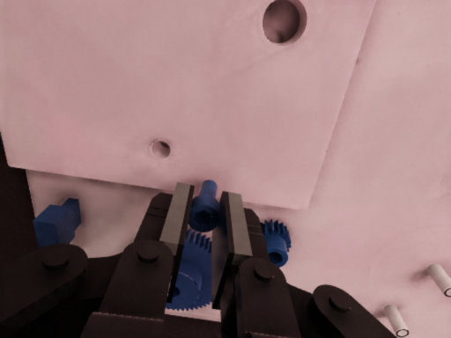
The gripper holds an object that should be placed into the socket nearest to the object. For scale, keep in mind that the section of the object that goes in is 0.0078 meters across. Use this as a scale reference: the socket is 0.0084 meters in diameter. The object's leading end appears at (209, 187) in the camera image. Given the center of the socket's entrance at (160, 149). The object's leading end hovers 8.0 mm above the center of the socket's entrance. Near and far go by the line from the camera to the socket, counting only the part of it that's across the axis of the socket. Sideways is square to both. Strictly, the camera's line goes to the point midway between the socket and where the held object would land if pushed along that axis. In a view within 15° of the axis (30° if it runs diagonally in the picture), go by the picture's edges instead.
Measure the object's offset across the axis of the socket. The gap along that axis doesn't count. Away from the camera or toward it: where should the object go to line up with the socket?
Toward it

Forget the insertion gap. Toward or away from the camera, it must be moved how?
Toward the camera

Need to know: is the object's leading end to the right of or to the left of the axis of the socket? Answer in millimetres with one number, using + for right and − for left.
+27

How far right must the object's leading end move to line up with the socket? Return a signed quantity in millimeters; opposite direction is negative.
-27

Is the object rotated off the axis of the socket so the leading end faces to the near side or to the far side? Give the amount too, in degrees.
far side, 5 degrees

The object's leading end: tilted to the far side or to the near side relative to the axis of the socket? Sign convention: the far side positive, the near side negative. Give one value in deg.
+5

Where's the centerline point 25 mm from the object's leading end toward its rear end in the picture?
(203, 216)

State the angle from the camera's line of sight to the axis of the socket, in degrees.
28 degrees

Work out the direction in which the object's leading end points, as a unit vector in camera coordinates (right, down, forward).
[0.04, -0.38, 0.92]

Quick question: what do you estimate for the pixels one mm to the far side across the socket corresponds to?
1.9

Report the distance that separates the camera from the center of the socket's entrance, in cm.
13.6 cm

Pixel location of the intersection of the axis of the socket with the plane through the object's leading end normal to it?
(156, 157)

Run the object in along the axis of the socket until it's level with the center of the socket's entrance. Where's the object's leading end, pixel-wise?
(210, 178)
